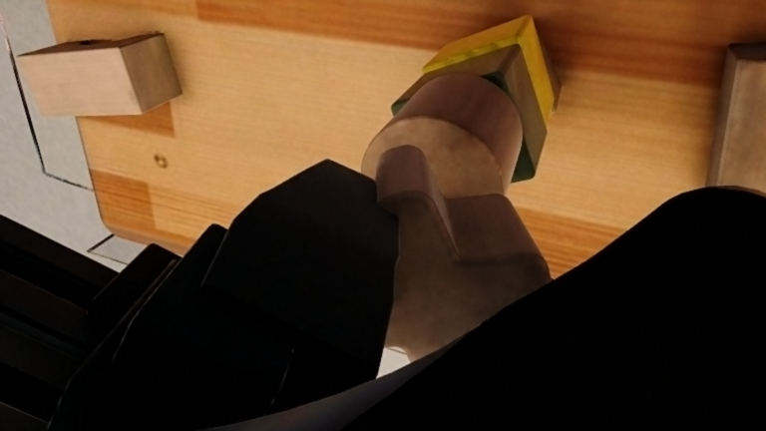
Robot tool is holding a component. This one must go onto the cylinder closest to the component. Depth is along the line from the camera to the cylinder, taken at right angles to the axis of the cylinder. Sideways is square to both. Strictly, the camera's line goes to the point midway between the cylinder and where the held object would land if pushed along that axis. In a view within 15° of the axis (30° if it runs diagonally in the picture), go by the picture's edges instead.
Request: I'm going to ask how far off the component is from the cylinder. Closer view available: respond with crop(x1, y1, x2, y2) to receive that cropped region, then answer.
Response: crop(230, 60, 580, 410)
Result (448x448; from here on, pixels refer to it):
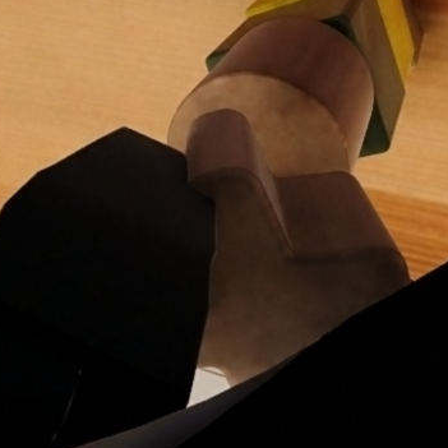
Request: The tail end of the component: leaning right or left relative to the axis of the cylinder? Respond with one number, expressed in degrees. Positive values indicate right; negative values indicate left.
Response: 13
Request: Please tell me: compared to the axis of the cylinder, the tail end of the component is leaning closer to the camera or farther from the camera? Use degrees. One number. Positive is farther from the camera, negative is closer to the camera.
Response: -17
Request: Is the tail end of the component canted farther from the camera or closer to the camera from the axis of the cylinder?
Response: Closer
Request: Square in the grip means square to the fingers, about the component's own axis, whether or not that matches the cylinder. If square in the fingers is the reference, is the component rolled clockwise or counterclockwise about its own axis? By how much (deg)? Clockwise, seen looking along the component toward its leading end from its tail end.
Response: Counterclockwise, 1°
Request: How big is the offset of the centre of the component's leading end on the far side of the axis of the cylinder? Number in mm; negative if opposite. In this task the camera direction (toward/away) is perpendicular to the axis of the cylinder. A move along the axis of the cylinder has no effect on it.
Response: 0.6
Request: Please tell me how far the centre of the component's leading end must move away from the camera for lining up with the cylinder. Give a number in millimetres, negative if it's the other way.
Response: -0.6
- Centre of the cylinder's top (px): [253, 164]
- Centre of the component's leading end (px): [244, 223]
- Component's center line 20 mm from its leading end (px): [253, 296]
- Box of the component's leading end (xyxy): [114, 94, 379, 337]
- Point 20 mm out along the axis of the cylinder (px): [210, 234]
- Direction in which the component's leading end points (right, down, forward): [0.02, -0.36, 0.93]
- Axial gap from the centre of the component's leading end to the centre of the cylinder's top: 13.5 mm
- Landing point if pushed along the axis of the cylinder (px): [269, 177]
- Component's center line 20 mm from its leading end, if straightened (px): [193, 314]
